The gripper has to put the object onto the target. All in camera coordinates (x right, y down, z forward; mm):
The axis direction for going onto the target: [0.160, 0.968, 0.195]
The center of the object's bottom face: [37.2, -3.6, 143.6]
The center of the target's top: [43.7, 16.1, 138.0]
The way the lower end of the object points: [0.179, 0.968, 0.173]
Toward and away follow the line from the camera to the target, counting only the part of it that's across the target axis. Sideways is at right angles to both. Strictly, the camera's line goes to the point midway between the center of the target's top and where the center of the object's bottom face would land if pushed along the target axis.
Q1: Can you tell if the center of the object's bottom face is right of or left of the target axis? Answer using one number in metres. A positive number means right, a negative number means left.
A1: -0.0057
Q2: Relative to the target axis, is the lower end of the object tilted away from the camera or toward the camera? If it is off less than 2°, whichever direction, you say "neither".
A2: neither
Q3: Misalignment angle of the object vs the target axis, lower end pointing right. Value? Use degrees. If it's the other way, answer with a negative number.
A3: 1
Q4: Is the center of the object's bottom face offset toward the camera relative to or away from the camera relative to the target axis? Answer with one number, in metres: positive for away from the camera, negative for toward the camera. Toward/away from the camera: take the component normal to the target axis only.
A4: 0.0083
